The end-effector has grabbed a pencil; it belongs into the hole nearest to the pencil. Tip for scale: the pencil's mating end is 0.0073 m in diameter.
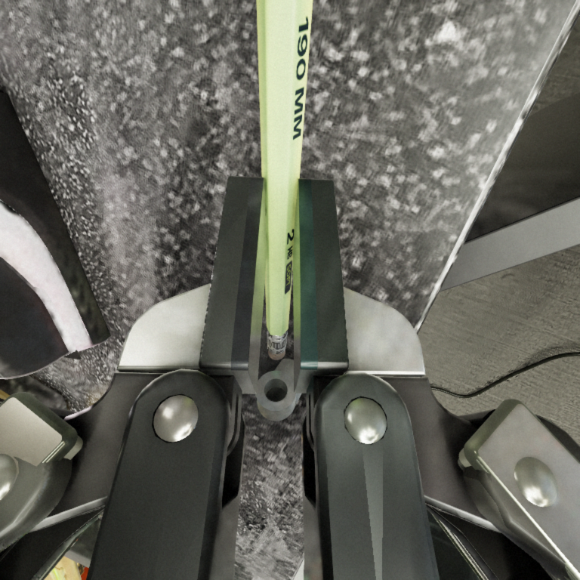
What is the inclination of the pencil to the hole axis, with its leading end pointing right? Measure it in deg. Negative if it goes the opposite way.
-1
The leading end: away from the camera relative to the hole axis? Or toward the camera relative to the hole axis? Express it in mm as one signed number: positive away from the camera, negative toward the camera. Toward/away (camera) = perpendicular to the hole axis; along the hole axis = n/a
9.4
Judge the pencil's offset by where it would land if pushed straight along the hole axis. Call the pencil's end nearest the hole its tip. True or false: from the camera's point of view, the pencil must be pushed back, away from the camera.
False
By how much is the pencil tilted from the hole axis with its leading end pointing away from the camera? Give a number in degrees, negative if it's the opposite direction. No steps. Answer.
-1
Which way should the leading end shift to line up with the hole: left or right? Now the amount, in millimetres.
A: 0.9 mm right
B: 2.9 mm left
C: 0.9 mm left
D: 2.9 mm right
C
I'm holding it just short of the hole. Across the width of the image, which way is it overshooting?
To the right.
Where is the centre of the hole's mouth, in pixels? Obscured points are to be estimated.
[275, 389]
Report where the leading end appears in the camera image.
[276, 352]
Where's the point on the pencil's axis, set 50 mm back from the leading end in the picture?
[278, 267]
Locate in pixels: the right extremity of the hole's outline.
[287, 389]
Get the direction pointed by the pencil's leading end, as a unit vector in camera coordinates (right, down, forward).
[-0.04, 0.62, 0.78]
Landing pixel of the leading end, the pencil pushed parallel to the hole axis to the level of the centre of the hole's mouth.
[277, 368]
